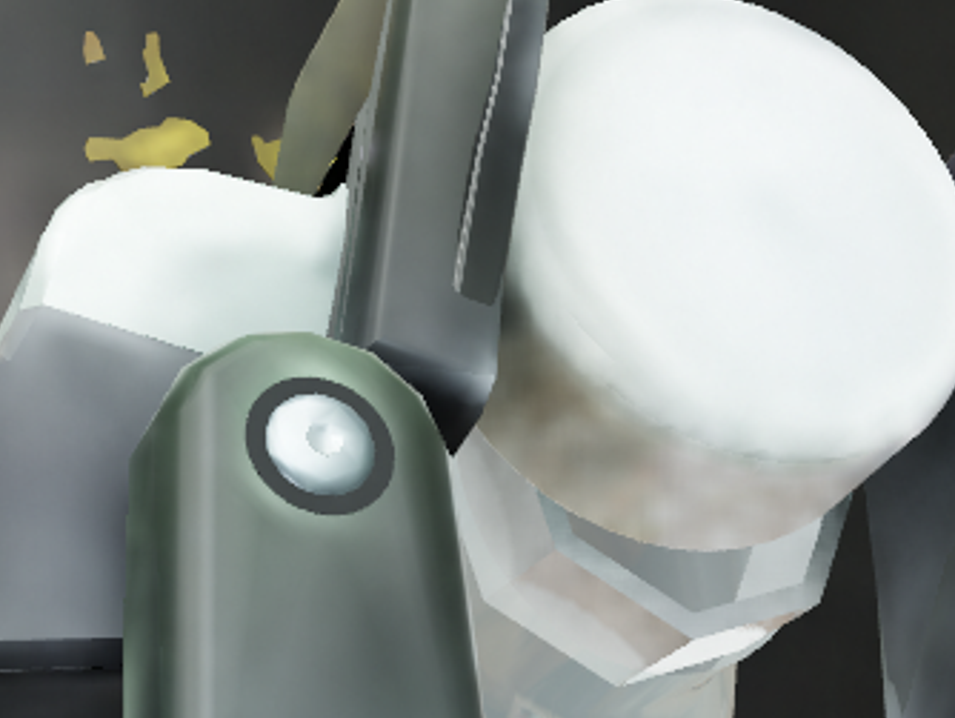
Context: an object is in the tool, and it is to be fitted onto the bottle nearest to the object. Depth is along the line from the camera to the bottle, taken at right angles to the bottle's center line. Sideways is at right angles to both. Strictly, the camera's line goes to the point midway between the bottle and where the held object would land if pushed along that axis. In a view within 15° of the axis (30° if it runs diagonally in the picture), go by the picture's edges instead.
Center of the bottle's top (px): (687, 432)
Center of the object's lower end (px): (661, 307)
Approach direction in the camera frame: [-0.55, 0.52, 0.65]
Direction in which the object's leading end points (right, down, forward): [-0.43, 0.57, 0.70]
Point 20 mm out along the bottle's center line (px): (895, 283)
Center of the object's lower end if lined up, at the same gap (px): (723, 406)
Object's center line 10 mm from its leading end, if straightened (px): (759, 229)
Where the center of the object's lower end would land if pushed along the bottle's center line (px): (627, 335)

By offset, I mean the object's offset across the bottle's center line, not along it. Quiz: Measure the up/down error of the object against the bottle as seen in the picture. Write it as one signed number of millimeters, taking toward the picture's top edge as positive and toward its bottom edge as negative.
+6.6 mm

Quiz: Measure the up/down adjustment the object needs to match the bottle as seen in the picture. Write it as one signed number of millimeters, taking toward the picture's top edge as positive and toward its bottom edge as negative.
-6.6 mm

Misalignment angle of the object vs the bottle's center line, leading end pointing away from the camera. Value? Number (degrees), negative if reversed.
5

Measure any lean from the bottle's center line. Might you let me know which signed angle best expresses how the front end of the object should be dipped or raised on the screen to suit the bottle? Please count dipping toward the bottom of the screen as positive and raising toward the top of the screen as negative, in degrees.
-6°
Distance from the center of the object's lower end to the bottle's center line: 6.6 mm
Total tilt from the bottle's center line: 8°
